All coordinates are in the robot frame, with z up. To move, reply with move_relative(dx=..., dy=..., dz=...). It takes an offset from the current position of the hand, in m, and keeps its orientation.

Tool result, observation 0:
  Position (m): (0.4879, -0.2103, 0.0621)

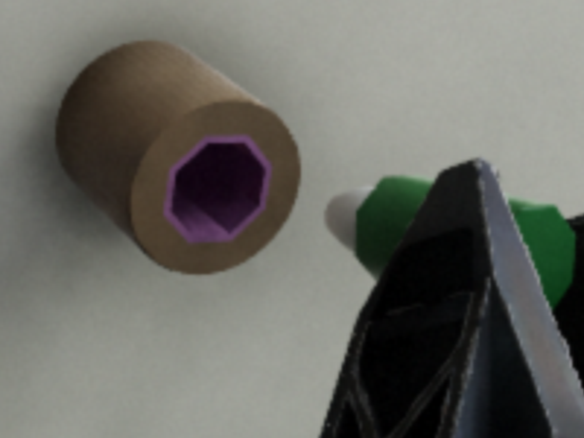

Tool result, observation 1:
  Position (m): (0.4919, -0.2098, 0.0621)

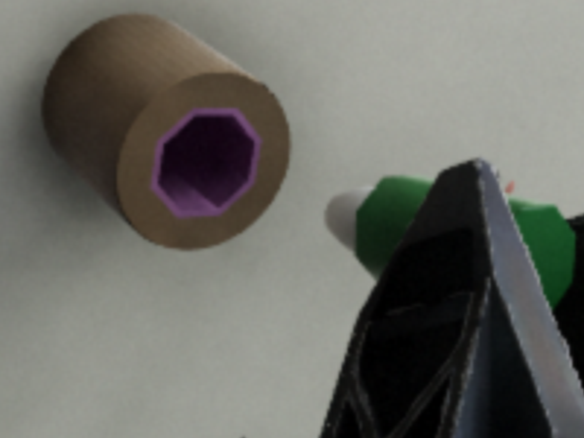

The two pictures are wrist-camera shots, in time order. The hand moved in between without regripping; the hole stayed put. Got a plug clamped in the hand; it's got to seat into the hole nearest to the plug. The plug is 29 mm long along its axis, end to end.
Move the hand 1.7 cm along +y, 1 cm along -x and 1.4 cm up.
move_relative(dx=-0.0100, dy=0.0170, dz=0.0140)
